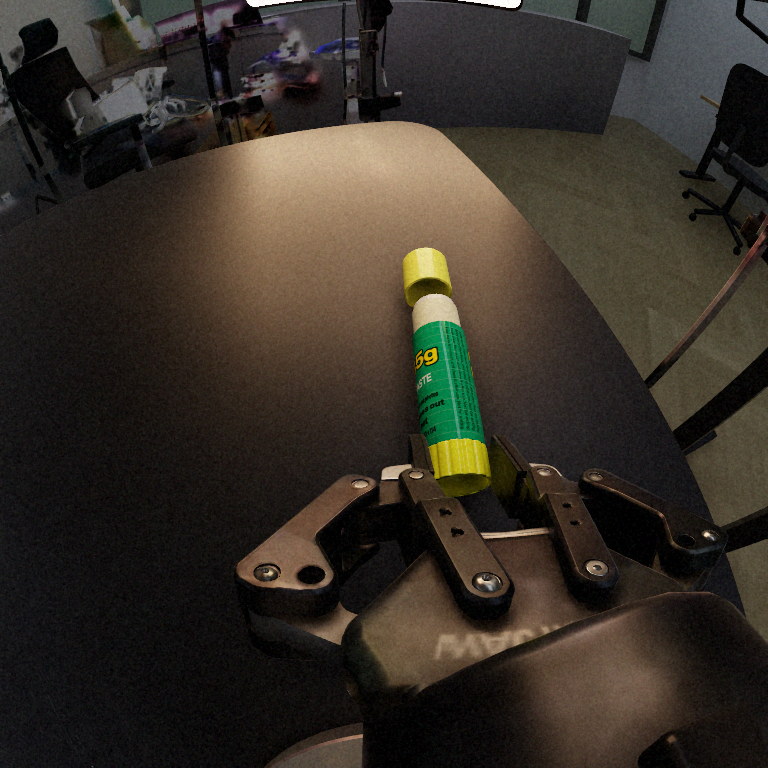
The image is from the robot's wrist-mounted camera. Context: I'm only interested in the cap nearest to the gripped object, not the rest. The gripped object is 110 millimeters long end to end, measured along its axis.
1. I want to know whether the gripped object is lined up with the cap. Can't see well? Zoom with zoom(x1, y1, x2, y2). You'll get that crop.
zoom(300, 260, 580, 540)
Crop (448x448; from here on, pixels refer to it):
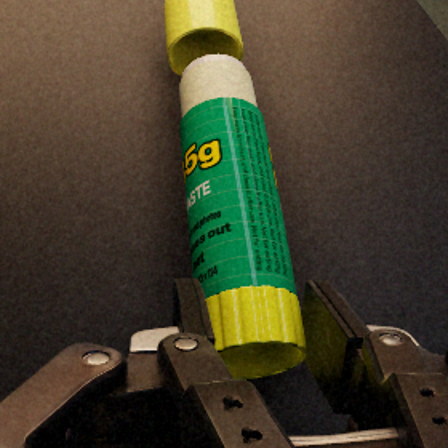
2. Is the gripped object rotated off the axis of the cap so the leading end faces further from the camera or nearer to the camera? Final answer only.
Further
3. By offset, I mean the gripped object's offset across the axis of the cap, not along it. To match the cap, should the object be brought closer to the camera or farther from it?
Farther
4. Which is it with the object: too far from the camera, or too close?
Too close to the camera, 2 mm.
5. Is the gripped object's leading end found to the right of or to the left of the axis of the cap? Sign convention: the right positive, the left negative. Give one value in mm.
2
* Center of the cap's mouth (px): (205, 55)
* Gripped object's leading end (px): (214, 77)
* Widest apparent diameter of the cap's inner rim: 71 px
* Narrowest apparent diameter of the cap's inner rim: 49 px
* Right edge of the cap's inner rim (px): (240, 51)
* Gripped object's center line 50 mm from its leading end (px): (230, 185)
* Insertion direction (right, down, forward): [-0.02, -0.85, 0.53]
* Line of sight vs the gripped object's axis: 44 deg
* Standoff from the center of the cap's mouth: 14 mm
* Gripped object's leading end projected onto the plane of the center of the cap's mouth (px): (210, 50)
